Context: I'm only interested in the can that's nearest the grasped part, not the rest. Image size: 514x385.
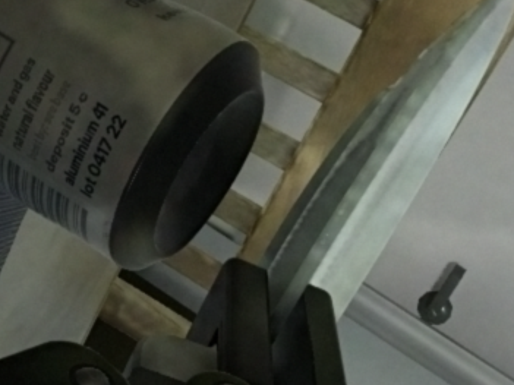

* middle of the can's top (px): (206, 179)
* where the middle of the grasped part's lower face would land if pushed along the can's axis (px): (206, 162)
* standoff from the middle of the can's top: 30.3 mm
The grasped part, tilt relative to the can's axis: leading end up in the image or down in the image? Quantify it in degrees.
1° down
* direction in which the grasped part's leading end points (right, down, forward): [-0.82, -0.53, 0.20]
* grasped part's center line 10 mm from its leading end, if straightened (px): (345, 250)
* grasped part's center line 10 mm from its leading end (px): (345, 250)
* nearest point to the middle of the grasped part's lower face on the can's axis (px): (305, 242)
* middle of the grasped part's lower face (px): (309, 228)
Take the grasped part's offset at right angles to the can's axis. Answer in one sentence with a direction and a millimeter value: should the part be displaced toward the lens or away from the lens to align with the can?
It should be displaced 8.3 mm away from the lens.
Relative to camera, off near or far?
Near
